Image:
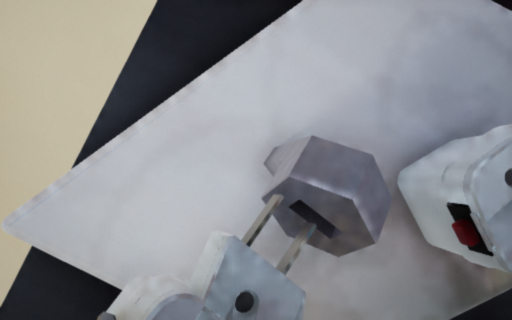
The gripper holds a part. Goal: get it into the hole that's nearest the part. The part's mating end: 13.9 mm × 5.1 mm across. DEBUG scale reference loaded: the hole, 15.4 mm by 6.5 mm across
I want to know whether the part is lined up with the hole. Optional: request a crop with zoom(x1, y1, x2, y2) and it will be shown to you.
zoom(140, 50, 410, 320)
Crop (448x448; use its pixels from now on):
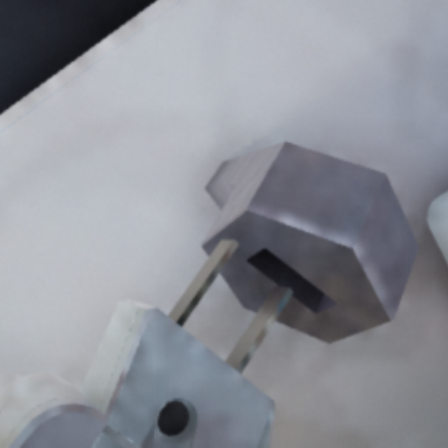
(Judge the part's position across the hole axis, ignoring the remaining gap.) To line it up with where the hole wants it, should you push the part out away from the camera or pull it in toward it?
Push out
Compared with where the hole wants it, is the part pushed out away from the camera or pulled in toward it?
Pulled in
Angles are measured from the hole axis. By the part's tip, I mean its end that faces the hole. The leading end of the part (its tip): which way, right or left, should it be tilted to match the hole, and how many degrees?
Left, 6°
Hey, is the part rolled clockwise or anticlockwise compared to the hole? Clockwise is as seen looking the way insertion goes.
Clockwise
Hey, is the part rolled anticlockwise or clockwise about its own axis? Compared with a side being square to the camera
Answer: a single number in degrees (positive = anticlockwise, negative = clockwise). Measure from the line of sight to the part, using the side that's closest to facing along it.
-24
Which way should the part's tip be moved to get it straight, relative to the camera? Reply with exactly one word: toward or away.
away
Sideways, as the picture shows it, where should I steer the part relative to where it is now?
Further right
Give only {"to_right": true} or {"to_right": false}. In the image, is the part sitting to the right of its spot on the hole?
{"to_right": false}
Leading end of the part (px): (257, 265)
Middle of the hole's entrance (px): (291, 281)
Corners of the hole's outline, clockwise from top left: (245, 260), (265, 247), (338, 304), (315, 314)
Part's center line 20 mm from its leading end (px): (187, 368)
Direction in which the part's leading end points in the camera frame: [0.57, -0.76, 0.30]
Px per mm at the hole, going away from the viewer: 3.2
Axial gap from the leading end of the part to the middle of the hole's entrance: 1 mm
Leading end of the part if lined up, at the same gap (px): (287, 288)
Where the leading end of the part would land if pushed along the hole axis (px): (261, 258)
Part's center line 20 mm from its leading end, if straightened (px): (202, 367)
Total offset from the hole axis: 6 mm
